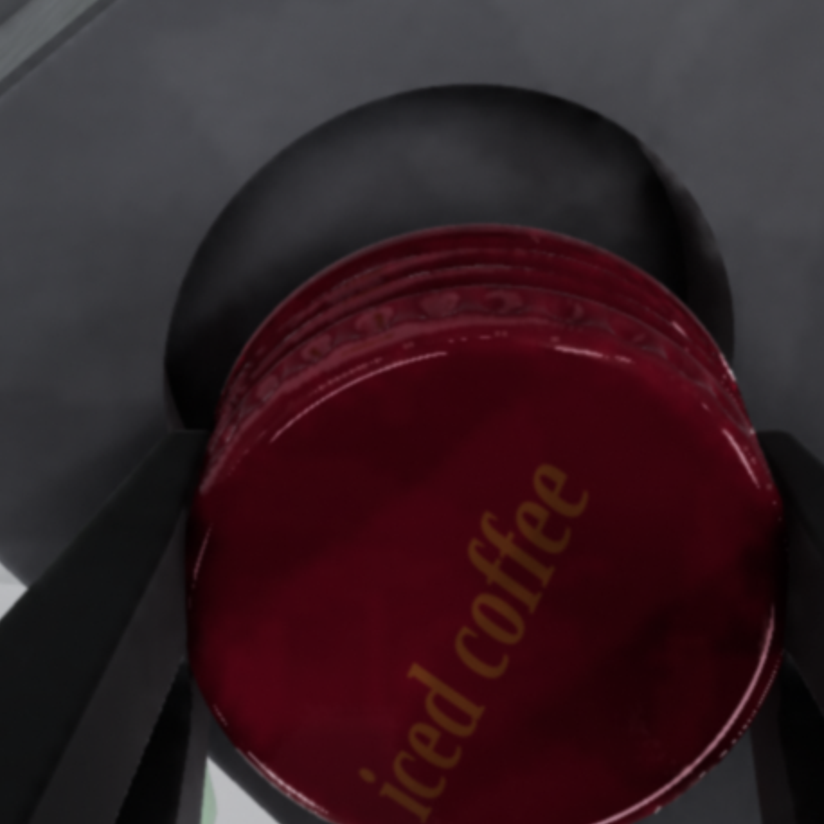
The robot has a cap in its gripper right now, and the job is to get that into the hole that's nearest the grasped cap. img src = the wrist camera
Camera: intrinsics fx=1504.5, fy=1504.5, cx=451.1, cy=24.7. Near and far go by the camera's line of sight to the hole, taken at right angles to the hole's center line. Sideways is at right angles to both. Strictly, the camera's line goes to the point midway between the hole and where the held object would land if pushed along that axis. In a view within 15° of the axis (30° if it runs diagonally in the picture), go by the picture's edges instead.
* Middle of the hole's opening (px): [459, 367]
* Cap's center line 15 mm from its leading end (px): [486, 592]
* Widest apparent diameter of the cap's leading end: 529 px
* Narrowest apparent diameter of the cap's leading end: 473 px
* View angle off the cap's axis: 31°
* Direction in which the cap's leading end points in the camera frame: [-0.01, -0.25, 0.97]
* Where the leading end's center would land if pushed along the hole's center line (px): [464, 432]

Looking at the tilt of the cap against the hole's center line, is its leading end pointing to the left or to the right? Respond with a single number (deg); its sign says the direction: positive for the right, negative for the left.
+11

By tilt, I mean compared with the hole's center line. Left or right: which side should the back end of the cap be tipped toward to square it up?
Right

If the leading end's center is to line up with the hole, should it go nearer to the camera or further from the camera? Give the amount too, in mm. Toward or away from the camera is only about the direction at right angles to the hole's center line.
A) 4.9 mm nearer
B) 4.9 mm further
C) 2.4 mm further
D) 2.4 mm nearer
A
